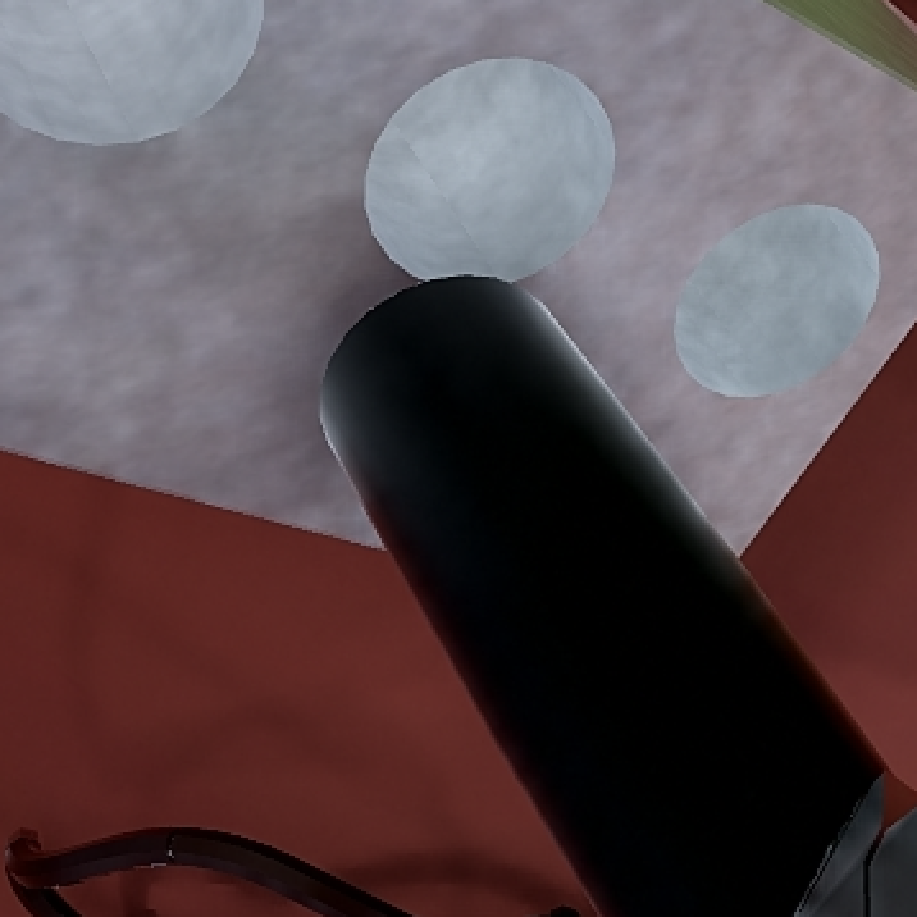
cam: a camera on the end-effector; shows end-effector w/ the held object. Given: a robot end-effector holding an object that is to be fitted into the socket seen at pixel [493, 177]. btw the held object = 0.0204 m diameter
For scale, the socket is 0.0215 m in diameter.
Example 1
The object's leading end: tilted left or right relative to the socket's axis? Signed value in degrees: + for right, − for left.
-2
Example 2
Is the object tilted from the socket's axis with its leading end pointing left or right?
Left
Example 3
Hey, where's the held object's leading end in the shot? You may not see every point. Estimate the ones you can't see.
(440, 378)
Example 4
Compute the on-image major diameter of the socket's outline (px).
263
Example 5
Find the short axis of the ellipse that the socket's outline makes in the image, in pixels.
217
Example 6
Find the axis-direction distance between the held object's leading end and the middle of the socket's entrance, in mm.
17.2
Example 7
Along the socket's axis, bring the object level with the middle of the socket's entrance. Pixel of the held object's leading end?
(366, 257)
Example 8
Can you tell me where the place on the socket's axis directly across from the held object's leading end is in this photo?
(573, 293)
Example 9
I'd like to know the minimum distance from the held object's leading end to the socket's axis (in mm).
12.2
